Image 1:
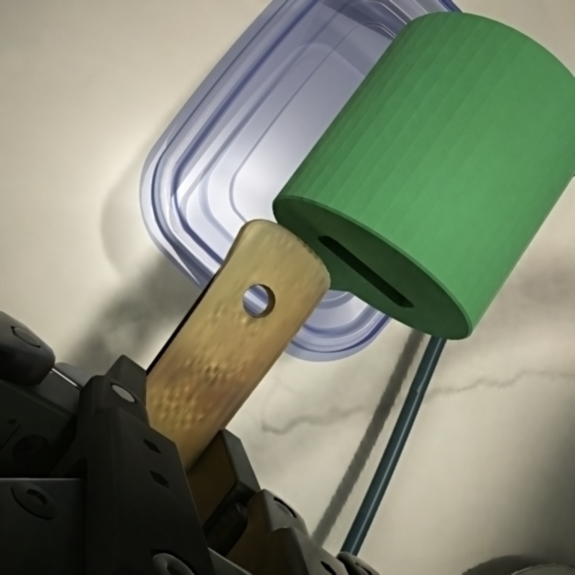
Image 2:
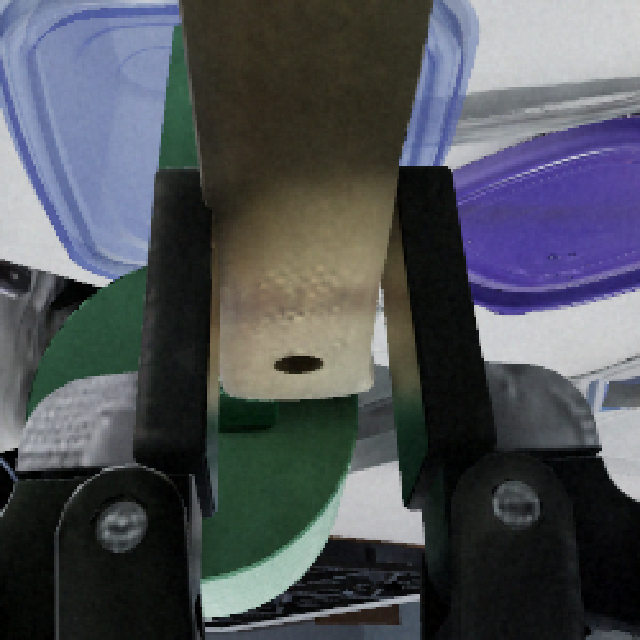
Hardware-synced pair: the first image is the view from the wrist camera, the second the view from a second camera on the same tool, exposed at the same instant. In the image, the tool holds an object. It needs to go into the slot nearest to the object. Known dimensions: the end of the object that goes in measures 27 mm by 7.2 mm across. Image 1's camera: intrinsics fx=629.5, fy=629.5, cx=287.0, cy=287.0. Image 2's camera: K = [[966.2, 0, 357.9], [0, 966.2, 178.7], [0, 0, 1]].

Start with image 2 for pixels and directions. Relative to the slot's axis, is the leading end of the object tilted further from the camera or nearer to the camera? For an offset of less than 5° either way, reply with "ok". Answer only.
ok
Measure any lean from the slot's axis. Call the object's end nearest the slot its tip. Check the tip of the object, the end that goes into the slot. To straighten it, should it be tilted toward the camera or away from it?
Away from it
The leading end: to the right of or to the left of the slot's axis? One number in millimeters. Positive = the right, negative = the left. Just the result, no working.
19.2
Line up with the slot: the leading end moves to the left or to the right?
Left
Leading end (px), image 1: (299,238)
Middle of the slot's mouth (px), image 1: (366,272)
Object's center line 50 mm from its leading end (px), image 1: (179,400)
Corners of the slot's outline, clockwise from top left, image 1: (314,237), (328,234), (418,308), (399,307)
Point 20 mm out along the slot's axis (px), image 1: (322,335)
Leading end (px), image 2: (298,384)
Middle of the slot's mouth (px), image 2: (194,405)
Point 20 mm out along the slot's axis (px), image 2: (185,370)
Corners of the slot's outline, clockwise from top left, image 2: (111,381), (277,373), (279,430), (107,439)
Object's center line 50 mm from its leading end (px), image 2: (303,258)
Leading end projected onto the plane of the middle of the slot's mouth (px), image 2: (298,390)
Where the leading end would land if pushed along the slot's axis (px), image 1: (307,227)
